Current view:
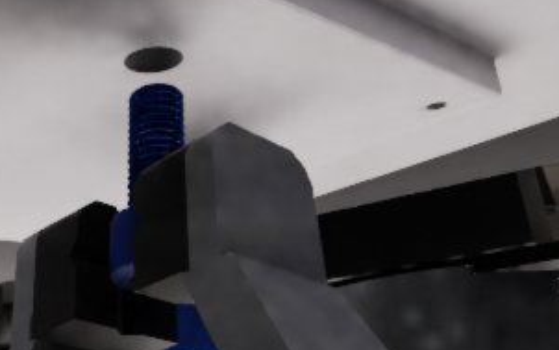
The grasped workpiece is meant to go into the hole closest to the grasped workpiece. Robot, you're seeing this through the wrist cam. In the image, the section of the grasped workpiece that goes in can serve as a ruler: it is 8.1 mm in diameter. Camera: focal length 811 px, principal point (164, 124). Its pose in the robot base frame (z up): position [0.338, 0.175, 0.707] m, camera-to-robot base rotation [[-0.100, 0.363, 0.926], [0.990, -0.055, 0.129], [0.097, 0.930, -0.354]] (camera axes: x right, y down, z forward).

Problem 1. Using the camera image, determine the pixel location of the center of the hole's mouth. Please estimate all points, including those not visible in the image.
(153, 60)
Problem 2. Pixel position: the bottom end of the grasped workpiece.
(156, 96)
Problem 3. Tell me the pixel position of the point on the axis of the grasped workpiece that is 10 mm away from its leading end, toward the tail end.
(156, 155)
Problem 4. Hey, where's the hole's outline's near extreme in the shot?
(152, 48)
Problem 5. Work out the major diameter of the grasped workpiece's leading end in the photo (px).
54 px
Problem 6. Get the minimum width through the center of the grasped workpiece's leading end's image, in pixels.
30 px
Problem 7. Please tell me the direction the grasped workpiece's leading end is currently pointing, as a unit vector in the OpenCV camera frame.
[-0.01, -0.85, 0.52]
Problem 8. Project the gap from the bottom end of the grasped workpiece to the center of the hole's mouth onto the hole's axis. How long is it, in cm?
0.67 cm
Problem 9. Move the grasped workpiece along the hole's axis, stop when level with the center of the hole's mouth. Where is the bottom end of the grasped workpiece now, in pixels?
(152, 55)
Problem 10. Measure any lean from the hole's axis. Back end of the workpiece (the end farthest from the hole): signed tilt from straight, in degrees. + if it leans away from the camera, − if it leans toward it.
-11°
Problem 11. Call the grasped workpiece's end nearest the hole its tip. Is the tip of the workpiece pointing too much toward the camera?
No
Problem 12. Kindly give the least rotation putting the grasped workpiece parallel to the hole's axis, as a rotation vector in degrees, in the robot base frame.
[-6, 10, 0]
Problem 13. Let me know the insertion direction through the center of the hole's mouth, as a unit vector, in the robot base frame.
[0.00, 0.00, -1.00]
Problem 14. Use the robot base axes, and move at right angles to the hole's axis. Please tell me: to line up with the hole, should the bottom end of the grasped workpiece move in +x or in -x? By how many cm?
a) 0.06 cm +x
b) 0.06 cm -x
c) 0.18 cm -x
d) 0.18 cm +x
d
